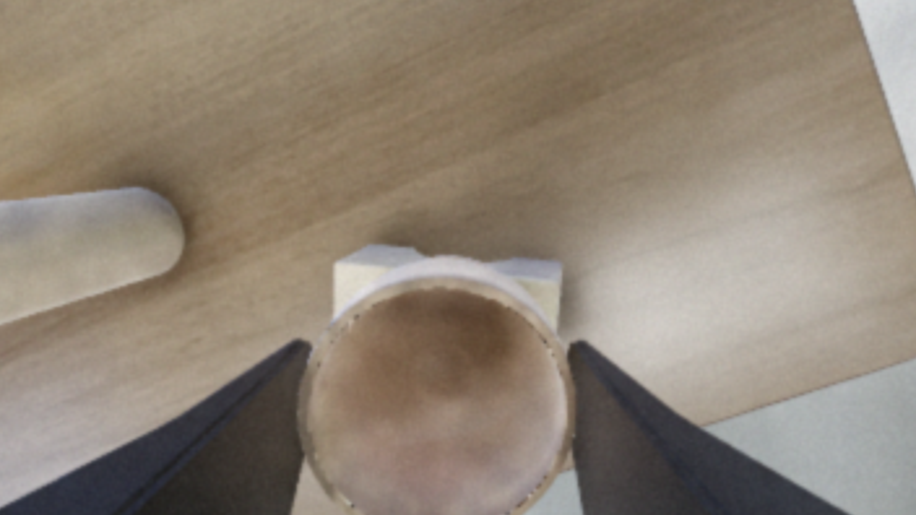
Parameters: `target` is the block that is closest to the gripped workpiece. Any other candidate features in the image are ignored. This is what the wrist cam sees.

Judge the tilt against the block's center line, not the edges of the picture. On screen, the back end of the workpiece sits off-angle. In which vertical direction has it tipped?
Up
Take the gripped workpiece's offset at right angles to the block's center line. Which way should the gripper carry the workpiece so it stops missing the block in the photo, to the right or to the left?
It should carry it to the left.
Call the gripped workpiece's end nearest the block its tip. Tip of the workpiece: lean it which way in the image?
Right
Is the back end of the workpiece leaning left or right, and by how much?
Right, 10.9°
